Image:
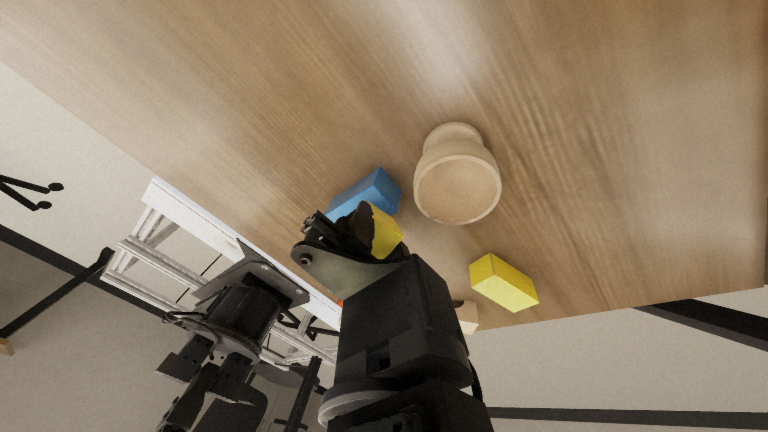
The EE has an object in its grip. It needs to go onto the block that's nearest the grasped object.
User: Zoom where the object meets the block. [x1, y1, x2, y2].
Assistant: [250, 140, 440, 330]
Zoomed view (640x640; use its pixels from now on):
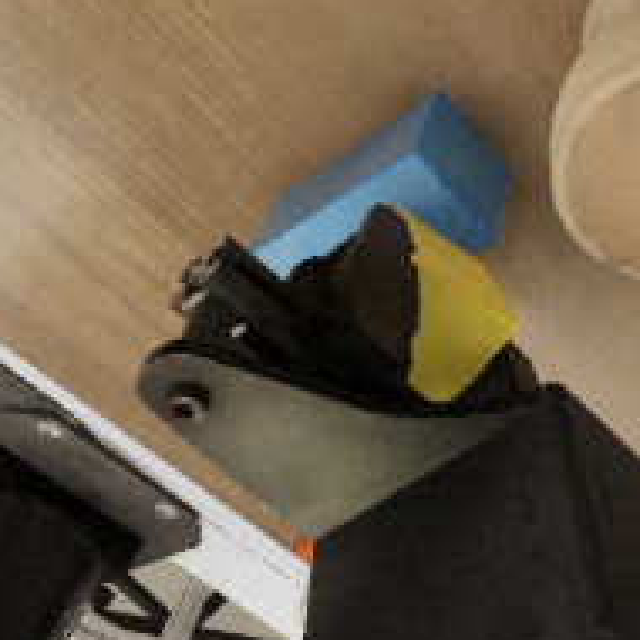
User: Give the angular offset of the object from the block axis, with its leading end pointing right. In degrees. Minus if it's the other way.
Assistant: -16
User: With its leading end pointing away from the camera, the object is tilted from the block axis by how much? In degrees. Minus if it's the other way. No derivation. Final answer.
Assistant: 21
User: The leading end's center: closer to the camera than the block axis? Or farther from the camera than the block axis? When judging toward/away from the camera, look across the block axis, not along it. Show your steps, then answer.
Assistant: Leading end at [400, 280], block at [361, 252]
Gap along the axis ≈ 9.2 mm
Pushed straight on, it lands at [409, 255]
Its miss has a component of 13.5 px closer to the camera
Scale that way ≈ 3.02 px/mm
Offset = 13.5 / 3.02 = 4.5 mm
Final answer: Closer
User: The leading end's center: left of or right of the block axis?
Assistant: Right
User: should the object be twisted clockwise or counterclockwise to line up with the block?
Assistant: clockwise
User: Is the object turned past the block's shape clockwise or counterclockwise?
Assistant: counterclockwise
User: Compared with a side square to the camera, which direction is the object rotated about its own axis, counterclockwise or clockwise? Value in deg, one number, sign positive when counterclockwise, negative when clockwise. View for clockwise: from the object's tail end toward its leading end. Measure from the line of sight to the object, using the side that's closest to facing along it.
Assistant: 36
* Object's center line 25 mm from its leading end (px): [419, 336]
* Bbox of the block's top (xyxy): [238, 150, 497, 333]
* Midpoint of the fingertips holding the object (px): [417, 296]
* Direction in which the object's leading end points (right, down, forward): [-0.21, -0.43, 0.88]
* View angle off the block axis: 43 degrees
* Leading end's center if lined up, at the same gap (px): [351, 276]
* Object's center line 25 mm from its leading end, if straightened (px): [373, 358]
